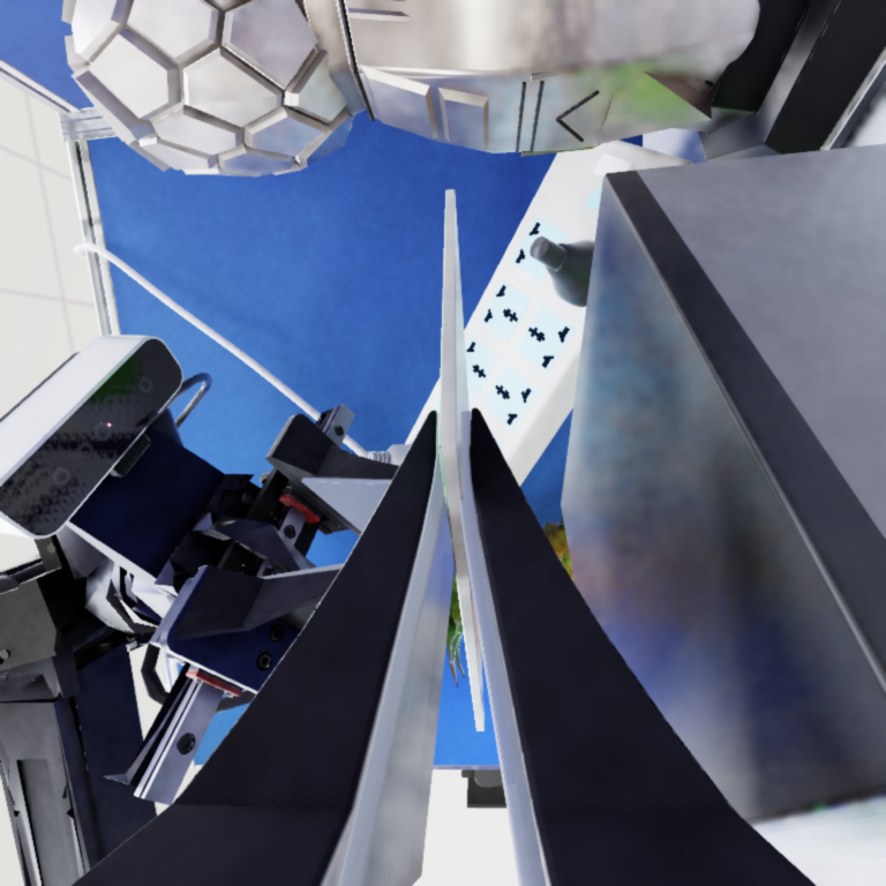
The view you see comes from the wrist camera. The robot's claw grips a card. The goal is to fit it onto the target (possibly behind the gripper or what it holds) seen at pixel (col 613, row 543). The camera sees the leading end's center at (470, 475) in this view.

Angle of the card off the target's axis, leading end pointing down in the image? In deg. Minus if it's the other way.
0
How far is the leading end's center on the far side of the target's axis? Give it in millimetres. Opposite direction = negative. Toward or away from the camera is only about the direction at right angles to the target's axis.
-8.0
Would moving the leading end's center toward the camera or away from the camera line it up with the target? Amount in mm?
Away, 8.0 mm
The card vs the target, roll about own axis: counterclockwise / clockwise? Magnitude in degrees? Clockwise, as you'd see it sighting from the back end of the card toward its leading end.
Counterclockwise, 3°
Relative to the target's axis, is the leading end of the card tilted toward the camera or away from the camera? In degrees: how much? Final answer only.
Away, 1°
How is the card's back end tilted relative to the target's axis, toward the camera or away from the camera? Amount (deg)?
Toward, 1°
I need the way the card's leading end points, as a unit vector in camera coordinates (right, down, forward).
[1.00, -0.05, -0.07]
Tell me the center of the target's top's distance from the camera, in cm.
14.8 cm
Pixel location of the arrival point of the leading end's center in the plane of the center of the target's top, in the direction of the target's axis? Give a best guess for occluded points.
(613, 468)
